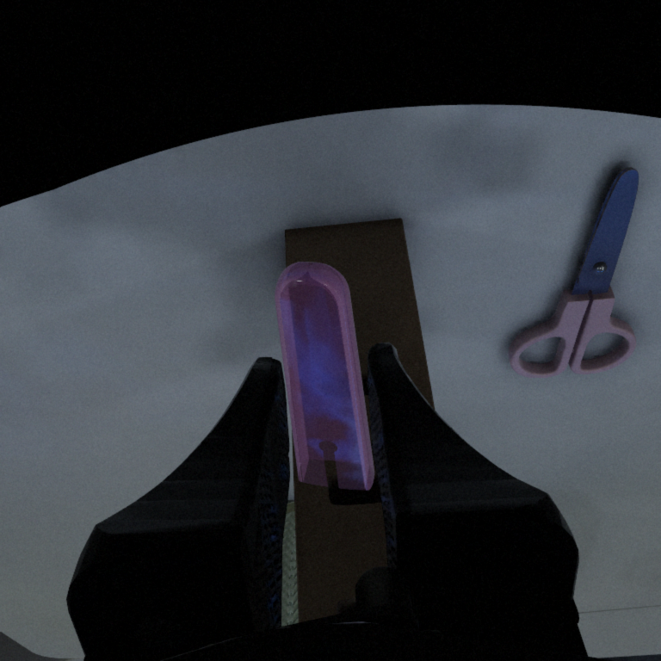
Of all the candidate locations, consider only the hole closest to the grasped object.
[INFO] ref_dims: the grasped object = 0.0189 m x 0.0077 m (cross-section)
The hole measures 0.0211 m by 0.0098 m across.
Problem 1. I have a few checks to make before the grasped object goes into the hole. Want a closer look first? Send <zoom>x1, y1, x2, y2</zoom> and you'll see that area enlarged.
<zoom>140, 240, 490, 590</zoom>
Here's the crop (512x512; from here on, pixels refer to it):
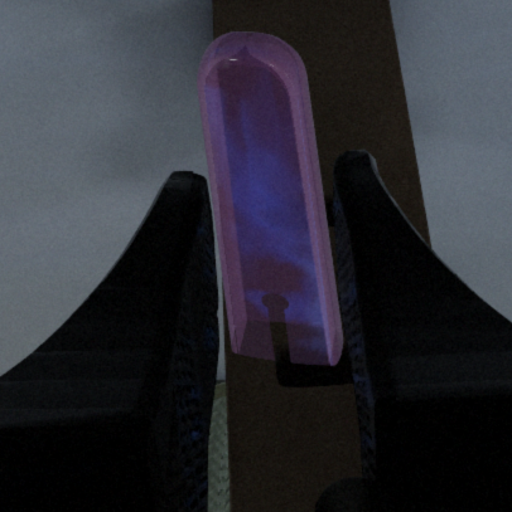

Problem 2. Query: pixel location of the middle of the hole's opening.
[332, 360]

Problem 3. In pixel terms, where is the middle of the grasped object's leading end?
[287, 342]

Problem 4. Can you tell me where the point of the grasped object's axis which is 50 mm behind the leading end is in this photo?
[261, 142]

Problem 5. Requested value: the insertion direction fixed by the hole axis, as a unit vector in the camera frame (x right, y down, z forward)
[0.08, 0.61, 0.79]

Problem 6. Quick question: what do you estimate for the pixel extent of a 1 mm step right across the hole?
5.5

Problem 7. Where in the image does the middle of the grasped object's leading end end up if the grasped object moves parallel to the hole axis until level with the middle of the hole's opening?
[293, 382]

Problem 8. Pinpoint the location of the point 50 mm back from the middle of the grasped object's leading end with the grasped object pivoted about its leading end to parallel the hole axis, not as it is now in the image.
[261, 172]

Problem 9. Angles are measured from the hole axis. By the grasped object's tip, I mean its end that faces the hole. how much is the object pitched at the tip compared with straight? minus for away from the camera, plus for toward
+6.1°

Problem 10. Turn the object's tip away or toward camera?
away

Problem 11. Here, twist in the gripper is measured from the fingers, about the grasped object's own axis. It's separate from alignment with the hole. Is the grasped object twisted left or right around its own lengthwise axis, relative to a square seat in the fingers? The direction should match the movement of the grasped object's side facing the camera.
Left

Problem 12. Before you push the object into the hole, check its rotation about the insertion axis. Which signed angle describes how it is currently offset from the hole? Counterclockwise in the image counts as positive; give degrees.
-14.1°

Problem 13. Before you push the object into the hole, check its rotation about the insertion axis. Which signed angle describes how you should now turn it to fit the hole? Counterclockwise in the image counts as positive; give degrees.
+14.1°

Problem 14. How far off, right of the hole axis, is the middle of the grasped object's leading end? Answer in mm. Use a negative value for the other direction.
-7.6

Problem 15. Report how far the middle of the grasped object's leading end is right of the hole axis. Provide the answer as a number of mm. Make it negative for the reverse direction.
-7.6

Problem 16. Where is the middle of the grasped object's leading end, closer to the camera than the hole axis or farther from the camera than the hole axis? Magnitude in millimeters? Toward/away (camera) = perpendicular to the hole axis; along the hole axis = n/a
Closer, 3.4 mm

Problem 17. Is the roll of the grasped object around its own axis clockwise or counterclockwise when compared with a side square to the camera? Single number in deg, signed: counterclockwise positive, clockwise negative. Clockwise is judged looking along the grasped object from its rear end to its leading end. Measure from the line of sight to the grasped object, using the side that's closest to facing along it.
-17.1

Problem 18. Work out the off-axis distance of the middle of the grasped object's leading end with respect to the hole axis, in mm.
8.3 mm
